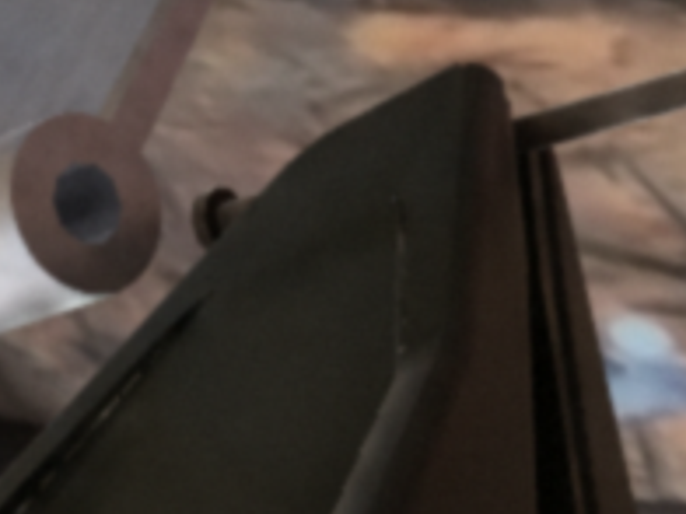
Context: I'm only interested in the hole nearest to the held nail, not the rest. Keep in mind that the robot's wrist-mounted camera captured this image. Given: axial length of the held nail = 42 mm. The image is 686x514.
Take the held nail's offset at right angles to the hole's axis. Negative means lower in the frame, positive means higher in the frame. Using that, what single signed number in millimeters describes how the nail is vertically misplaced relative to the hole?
-3.6 mm
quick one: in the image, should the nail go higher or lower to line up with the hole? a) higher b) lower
a
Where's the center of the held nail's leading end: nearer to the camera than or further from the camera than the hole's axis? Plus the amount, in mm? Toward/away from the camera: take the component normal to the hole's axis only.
further, 4.9 mm
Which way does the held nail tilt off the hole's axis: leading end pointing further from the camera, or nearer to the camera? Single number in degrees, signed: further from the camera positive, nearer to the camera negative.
-10
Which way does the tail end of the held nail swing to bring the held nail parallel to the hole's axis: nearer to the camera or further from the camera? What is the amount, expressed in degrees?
nearer, 10 degrees
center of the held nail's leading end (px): [213, 224]
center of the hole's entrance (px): [87, 202]
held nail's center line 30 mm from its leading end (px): [655, 97]
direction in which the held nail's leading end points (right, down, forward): [-0.80, 0.26, 0.53]
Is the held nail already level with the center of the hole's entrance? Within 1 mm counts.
no
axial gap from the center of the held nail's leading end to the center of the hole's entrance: 4.0 mm
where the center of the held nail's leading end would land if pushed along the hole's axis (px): [170, 239]
